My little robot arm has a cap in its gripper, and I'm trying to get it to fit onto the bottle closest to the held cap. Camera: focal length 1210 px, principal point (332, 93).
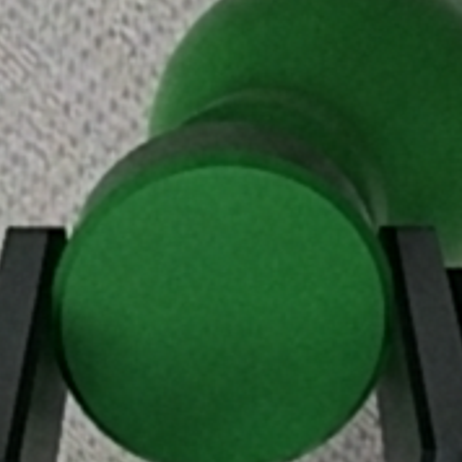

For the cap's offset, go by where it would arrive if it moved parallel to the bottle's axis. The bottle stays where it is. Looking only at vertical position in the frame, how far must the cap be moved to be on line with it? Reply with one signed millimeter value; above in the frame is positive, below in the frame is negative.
+3.0 mm
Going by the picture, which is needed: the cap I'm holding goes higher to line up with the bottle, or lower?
higher
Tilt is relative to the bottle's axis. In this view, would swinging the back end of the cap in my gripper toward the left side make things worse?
No
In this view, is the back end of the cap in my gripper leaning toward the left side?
No
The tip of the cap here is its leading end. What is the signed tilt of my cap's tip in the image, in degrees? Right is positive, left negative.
-18°
